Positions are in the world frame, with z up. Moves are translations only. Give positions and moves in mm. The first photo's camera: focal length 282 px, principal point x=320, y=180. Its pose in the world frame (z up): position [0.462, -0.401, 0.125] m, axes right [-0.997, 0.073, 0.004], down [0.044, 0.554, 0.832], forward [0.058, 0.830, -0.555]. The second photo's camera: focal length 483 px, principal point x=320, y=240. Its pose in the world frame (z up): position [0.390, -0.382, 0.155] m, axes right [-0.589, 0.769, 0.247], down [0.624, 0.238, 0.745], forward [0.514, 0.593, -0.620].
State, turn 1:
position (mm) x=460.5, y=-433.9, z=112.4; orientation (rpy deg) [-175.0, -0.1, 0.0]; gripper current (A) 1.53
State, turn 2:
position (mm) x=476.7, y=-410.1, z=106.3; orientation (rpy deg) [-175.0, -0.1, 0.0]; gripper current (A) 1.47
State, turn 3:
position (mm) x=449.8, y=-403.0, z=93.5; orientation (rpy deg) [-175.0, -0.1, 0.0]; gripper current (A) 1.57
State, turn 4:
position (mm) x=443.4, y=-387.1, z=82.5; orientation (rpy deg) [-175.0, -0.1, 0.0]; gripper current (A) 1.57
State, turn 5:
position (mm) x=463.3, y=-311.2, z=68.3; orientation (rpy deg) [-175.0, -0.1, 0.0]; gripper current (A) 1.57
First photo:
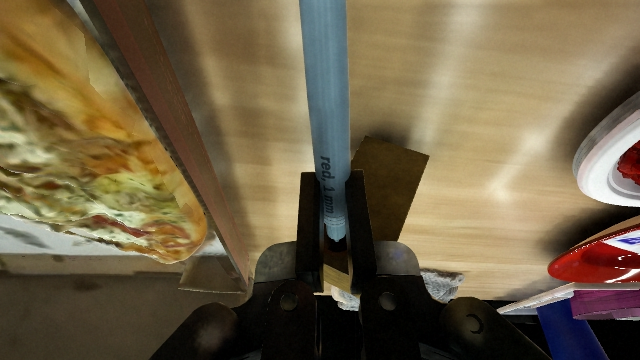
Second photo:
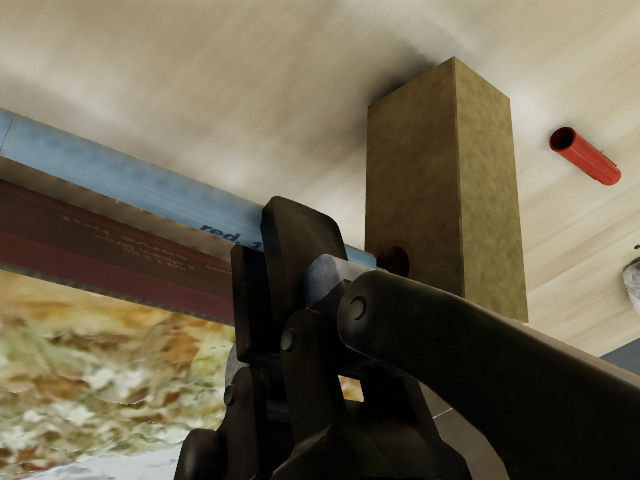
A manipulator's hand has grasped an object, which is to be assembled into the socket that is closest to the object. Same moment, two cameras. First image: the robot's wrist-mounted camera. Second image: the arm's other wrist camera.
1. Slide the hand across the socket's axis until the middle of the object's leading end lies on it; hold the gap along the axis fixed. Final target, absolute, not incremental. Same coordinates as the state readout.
x=463.1, y=-311.2, z=65.4
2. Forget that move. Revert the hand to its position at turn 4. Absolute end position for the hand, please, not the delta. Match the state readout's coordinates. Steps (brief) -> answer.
Now at x=463.3, y=-311.2, z=68.3
Move by x=-19.9, y=-75.9, z=14.2
x: 463.3 - 19.9 = 443.4
y: -311.2 - 75.9 = -387.1
z: 68.3 + 14.2 = 82.5
Answer: x=443.4, y=-387.1, z=82.5
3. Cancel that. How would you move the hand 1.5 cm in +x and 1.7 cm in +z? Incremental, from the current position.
x=15.0, y=0.0, z=17.0
